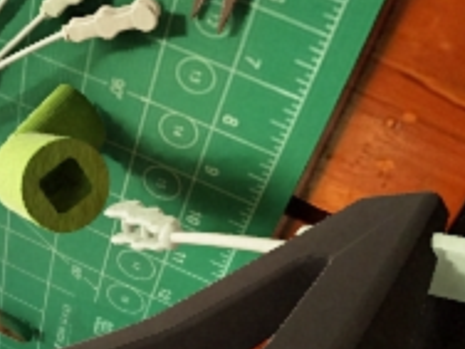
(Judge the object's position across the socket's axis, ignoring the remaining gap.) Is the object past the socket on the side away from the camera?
Yes
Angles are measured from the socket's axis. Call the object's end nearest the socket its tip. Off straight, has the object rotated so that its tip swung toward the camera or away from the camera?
Away from the camera
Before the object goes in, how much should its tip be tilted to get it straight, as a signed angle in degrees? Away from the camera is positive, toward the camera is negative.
-2°
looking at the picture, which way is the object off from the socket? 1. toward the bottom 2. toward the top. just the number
1
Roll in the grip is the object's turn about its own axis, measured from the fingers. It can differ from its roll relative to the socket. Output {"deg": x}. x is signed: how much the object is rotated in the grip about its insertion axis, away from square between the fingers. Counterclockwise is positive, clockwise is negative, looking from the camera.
{"deg": -24}
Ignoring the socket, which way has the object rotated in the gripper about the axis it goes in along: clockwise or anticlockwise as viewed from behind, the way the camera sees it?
clockwise
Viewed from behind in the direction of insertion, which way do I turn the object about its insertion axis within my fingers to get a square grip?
Anticlockwise
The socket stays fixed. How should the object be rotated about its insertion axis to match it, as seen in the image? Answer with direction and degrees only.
counterclockwise 22 degrees
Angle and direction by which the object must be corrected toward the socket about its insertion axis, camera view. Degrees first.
22° counterclockwise
